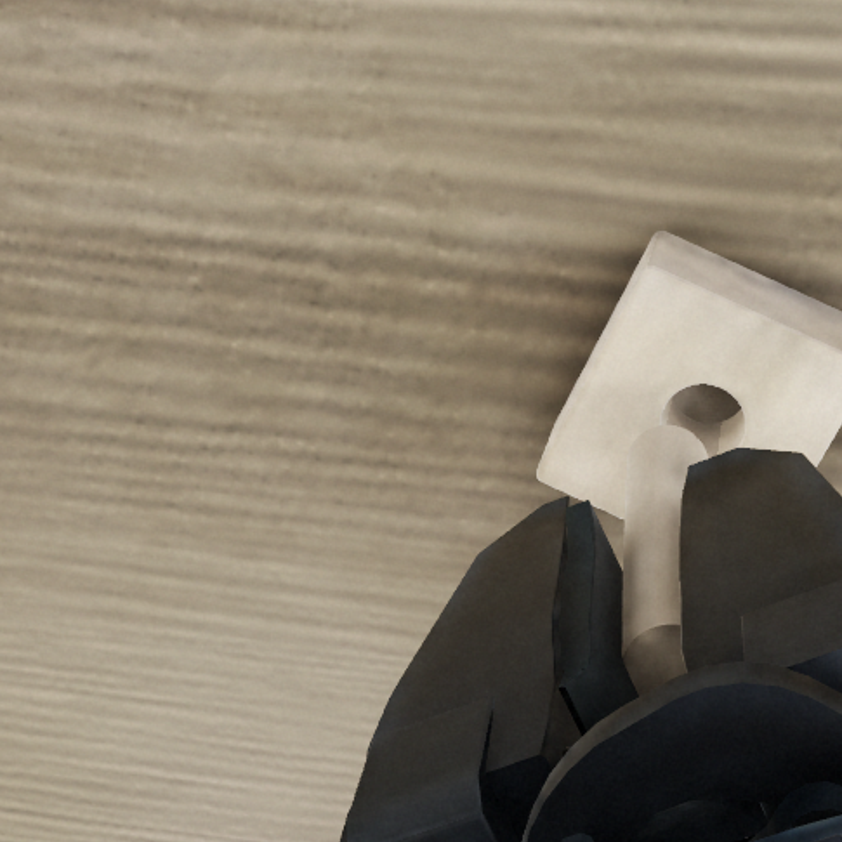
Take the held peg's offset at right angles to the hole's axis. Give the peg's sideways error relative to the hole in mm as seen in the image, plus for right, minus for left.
-3.2 mm
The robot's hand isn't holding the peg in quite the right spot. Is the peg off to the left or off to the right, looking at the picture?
It's off to the left.
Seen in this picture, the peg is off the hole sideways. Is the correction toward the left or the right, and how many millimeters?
Toward the right, 3.2 mm
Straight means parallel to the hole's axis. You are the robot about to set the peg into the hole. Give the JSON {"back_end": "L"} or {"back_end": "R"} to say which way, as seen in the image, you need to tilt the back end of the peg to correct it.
{"back_end": "L"}
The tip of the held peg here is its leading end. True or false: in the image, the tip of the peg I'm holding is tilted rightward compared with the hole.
False
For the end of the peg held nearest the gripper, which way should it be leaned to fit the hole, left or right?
left
